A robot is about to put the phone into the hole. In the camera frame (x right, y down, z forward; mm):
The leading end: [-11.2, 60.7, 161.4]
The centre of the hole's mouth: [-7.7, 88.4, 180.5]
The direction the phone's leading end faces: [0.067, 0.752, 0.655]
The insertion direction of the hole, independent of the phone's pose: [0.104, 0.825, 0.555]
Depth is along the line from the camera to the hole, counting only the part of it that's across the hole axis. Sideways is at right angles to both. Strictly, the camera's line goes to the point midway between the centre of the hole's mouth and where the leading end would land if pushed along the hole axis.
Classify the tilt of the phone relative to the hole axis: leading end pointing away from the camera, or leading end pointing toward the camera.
Away

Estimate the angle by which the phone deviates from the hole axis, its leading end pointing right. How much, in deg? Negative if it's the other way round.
0

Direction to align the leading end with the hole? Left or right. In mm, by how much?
Right, 0.1 mm
